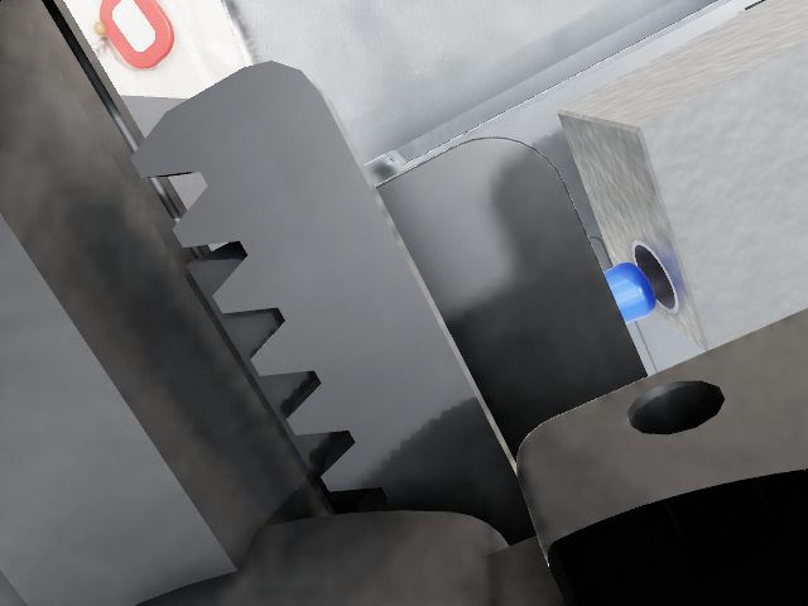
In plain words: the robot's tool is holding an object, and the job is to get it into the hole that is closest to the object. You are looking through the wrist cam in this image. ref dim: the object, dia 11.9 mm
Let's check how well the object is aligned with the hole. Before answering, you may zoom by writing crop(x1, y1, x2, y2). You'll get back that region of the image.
crop(570, 210, 700, 340)
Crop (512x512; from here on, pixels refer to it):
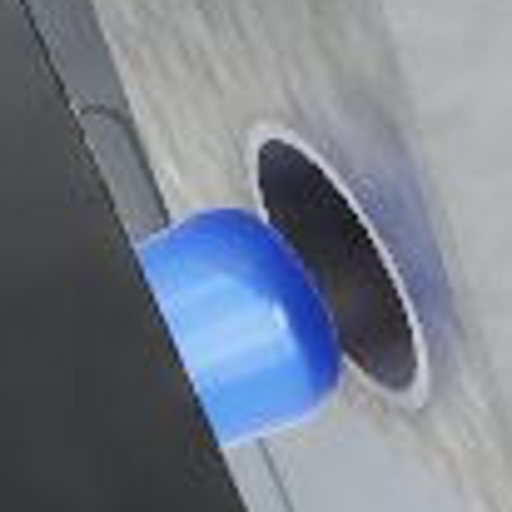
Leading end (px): [293, 295]
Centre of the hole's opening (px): [333, 265]
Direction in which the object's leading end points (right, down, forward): [0.89, -0.44, -0.13]
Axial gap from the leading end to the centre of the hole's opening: 1.5 mm
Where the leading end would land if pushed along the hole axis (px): [321, 281]
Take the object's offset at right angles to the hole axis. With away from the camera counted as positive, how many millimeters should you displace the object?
-3.2 mm
